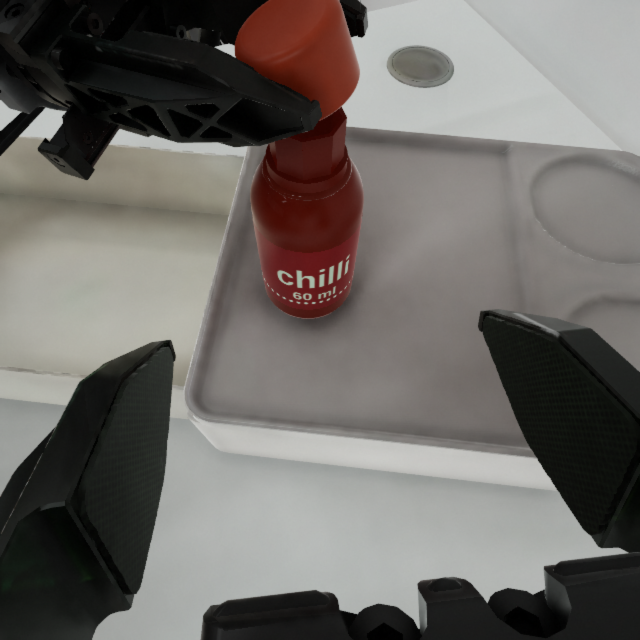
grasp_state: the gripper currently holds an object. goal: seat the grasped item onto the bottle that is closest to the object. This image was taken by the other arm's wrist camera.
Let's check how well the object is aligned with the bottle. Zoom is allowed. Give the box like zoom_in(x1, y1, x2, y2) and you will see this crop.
zoom_in(190, 0, 390, 200)
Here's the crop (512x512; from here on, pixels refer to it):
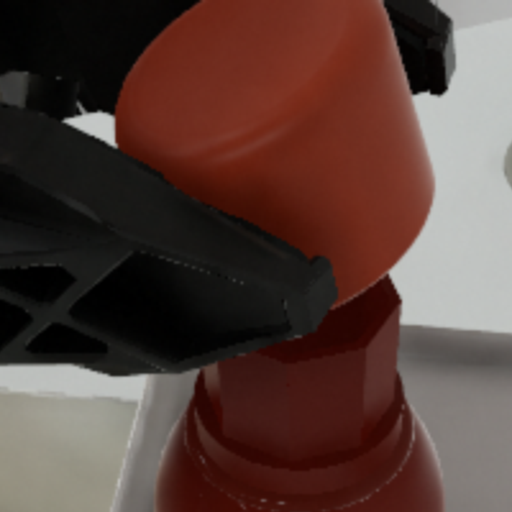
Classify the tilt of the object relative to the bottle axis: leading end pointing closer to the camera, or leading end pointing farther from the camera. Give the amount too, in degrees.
Farther, 1.7 deg
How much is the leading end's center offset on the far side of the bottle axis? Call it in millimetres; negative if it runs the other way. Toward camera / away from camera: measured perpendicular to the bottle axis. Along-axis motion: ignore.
1
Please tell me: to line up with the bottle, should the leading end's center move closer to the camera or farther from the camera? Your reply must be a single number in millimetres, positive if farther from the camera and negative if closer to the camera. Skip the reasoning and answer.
-1
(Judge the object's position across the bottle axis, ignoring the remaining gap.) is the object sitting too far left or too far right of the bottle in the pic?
too far right
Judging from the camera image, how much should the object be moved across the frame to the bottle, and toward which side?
1 mm toward the left
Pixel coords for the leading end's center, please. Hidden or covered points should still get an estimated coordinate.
(309, 226)
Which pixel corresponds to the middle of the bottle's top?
(299, 293)
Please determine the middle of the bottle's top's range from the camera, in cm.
15.0 cm
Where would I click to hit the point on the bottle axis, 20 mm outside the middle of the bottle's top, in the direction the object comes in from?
(298, 126)
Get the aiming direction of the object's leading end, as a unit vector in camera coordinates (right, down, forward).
[0.34, 0.41, 0.85]
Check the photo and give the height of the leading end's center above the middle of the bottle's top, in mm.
8 mm
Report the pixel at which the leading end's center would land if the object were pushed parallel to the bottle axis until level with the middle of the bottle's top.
(309, 286)
